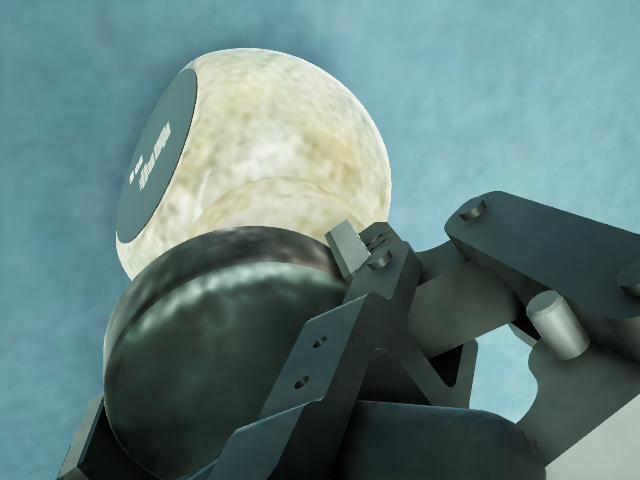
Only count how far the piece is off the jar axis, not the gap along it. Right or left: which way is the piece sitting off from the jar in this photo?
left
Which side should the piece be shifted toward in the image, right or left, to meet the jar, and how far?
Right, 14.7 mm
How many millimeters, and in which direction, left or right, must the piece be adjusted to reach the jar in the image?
14.7 mm, right
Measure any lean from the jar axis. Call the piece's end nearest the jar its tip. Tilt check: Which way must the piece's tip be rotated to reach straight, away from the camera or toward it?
The tip must be rotated 3.6° toward the camera.
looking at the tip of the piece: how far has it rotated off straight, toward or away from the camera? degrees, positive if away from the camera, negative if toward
+3.6°
